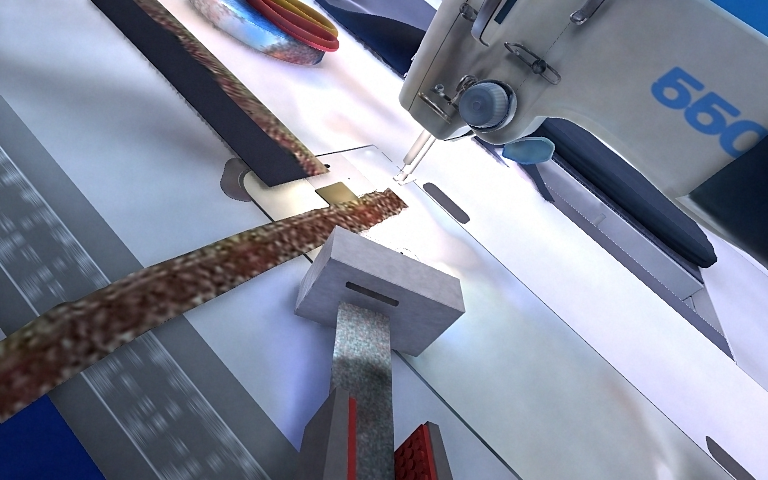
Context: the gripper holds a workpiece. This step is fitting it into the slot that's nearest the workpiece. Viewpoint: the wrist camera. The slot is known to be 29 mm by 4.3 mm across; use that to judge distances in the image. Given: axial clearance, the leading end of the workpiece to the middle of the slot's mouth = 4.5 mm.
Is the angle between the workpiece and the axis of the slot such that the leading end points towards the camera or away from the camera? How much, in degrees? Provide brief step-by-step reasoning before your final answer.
Leading end at (364, 309)
50 mm back along its center line: (360, 405)
If it were straight, that would be at (358, 409)
The difference has a component of 3.9 px towards the camera
At about 1.33 px/mm, that's 3.9 / 1.33 = 2.9 mm
Its rear end leans asin(2.9 / 50) = 3° that way, so its leading end points away from the camera
Answer: Away, 3°

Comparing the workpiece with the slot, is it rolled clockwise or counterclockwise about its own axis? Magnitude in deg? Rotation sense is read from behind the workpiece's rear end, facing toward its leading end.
Counterclockwise, 4°

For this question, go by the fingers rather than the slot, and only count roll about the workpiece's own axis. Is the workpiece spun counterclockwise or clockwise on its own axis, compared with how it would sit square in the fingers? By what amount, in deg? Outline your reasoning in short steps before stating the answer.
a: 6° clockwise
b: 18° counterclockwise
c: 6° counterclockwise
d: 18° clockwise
Across its leading end, its midline runs from (340, 300) to (388, 316)
Square in the fingers, that would run from (341, 299) to (387, 318)
So it's rolled about 6° counterclockwise
Answer: c

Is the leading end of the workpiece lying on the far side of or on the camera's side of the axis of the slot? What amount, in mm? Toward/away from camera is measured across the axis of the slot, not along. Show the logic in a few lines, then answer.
Leading end at (364, 309), slot at (372, 294)
Gap along the axis ≈ 4.5 mm
Pushed straight in, it lands at (365, 301)
Its miss has a component of 7.8 px away from the camera
Scale that way ≈ 1.4 px/mm
Offset = 7.8 / 1.4 = 5.6 mm
Answer: Far side, 5.6 mm

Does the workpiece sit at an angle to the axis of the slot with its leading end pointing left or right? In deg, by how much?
Left, 1°

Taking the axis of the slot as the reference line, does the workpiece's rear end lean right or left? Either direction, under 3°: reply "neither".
neither

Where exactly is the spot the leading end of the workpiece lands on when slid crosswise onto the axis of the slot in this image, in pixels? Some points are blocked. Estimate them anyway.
(372, 301)
